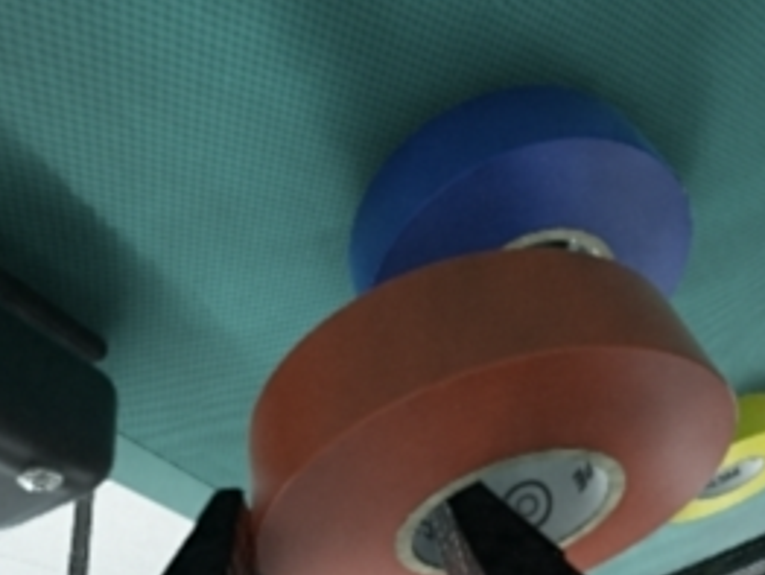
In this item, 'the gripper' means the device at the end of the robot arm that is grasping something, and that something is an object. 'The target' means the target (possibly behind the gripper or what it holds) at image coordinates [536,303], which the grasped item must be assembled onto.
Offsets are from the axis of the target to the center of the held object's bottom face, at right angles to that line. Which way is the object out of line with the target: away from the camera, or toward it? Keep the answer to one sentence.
It is out of line toward the camera.
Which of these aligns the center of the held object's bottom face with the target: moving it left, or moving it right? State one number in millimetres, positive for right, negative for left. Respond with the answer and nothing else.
19
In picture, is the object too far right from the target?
No
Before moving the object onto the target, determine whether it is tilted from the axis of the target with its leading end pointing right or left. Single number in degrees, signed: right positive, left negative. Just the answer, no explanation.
0.5
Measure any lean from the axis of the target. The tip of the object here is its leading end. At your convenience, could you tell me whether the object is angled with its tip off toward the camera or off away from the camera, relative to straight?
Away
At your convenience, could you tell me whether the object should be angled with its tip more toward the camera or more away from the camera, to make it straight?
Toward
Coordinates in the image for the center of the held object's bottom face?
(481, 427)
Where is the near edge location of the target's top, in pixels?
(487, 158)
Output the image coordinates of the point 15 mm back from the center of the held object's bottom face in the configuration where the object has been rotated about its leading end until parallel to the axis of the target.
(508, 501)
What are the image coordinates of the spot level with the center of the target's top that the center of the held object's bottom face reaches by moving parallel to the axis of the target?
(439, 315)
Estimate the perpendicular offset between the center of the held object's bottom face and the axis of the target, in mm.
21 mm
